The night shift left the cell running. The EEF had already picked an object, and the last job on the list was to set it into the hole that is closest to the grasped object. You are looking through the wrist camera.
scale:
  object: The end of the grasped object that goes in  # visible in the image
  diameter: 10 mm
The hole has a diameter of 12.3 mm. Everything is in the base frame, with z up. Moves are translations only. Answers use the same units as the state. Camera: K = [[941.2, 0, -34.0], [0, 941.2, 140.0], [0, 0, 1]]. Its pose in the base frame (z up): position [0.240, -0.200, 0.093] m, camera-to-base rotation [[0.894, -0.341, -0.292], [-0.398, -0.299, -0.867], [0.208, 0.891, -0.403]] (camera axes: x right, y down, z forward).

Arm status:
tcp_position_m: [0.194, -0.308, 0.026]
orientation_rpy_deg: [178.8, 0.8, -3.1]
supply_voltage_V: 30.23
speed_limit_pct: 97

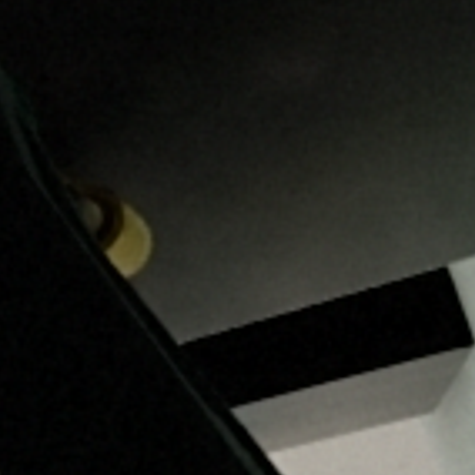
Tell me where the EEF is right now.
[0.194, -0.308, 0.026]
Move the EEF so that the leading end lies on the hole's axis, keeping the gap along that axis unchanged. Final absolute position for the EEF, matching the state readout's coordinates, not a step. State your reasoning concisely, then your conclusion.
Now at [0.194, -0.308, 0.026]
Move by [-0.001, 0.000, -0.001]
x: 0.194 - 0.001 = 0.193
y: -0.308 + 0.000 = -0.308
z: 0.026 - 0.001 = 0.025
Answer: [0.193, -0.308, 0.025]
